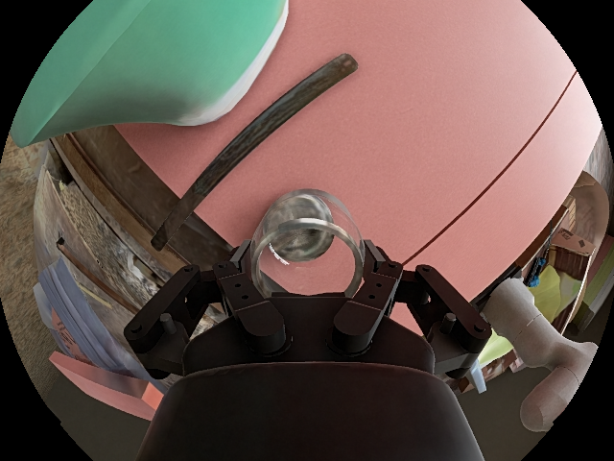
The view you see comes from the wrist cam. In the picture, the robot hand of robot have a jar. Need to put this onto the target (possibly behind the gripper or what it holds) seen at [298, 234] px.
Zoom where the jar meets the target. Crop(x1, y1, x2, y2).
crop(250, 180, 380, 310)
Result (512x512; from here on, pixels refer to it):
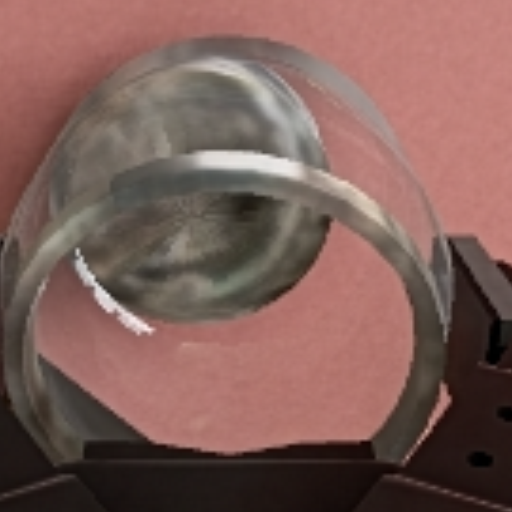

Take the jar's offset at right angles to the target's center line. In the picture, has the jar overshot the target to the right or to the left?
It has overshot to the right.

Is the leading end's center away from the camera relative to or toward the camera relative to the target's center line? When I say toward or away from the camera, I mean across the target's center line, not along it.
toward

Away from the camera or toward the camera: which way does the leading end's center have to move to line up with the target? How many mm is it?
away, 11.9 mm

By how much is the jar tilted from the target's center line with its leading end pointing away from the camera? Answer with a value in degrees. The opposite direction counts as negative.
3

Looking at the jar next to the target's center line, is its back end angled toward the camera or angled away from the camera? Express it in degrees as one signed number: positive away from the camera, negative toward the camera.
-3
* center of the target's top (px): (189, 216)
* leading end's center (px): (227, 208)
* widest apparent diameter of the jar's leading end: 335 px
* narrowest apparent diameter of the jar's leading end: 306 px
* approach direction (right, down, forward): [-0.01, -0.43, 0.90]
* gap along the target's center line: 19.8 mm
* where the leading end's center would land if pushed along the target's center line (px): (226, 171)
